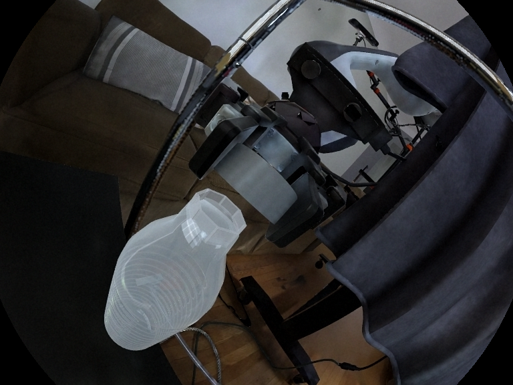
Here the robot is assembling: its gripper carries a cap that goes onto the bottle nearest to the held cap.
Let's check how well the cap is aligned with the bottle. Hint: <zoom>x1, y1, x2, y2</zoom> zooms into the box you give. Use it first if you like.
<zoom>190, 160, 320, 290</zoom>
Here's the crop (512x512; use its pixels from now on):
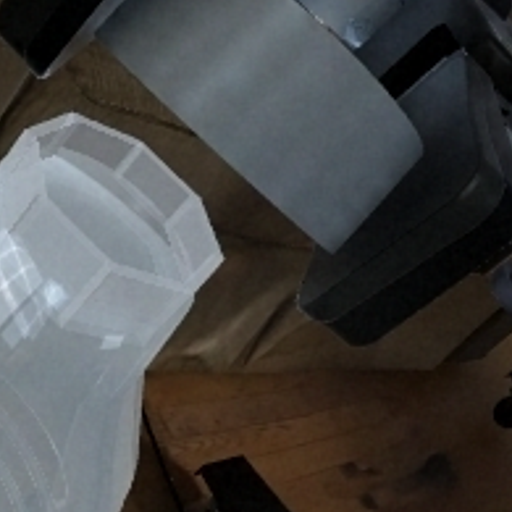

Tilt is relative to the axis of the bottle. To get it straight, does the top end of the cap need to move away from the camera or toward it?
Toward

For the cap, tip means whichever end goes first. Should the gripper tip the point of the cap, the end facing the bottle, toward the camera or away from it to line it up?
Away from it

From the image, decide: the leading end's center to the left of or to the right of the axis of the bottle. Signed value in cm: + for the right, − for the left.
0.29

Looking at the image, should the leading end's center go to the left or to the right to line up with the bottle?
left

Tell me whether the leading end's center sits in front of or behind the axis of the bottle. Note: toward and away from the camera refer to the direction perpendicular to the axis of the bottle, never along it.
in front

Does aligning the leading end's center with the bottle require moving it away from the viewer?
yes

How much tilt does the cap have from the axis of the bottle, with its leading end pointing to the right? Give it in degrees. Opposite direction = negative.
-1.9

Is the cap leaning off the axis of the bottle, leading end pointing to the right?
no

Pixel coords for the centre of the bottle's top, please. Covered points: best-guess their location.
(127, 197)

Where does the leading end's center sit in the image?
(212, 144)

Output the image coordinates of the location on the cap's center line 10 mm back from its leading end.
(287, 63)

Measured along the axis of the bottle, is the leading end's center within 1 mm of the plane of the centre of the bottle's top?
no

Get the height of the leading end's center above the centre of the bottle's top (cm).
1.19

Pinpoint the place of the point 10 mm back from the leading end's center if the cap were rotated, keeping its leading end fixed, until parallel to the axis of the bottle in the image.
(283, 63)

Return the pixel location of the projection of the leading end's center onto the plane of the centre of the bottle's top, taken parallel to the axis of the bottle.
(139, 228)

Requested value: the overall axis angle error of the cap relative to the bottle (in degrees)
21.6
